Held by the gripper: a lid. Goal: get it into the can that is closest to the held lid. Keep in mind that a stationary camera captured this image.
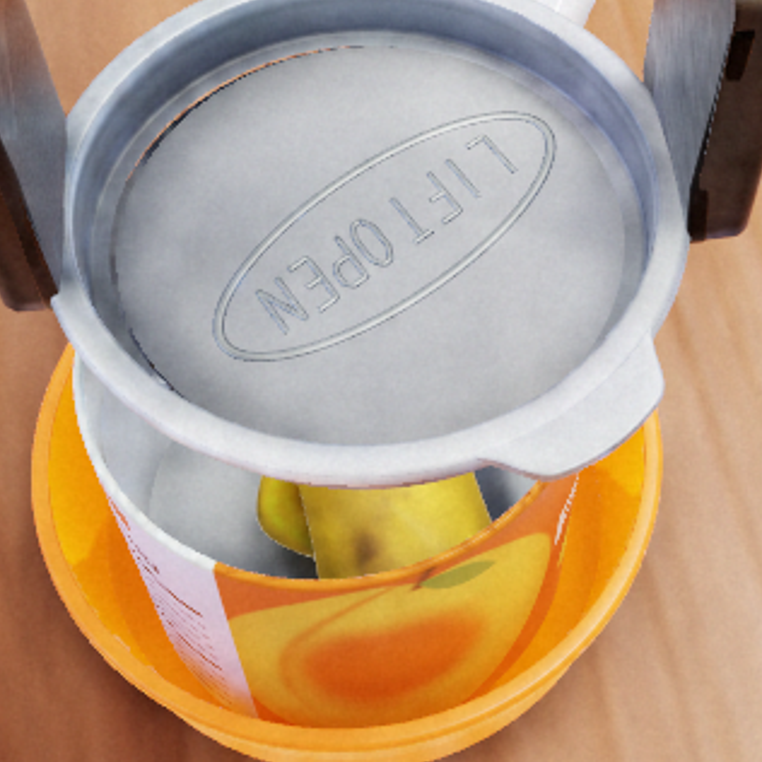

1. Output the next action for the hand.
Move the lid 5.1 mm left and 4.2 mm away from the camera. Then slide it straight in.
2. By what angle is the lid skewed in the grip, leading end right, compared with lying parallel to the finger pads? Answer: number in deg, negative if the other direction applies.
0
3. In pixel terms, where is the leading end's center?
(367, 240)
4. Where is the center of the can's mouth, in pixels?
(333, 347)
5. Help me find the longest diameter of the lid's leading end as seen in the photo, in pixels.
567
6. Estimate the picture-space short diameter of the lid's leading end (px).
454
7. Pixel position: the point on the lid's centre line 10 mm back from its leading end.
(363, 182)
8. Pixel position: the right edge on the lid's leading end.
(647, 214)
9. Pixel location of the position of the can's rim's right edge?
(583, 323)
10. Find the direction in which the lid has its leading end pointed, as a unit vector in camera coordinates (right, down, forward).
[0.03, 0.57, 0.82]
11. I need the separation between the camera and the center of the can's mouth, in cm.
19.1 cm
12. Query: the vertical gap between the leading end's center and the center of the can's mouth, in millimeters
27.6
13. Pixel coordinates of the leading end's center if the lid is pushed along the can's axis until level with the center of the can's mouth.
(377, 372)
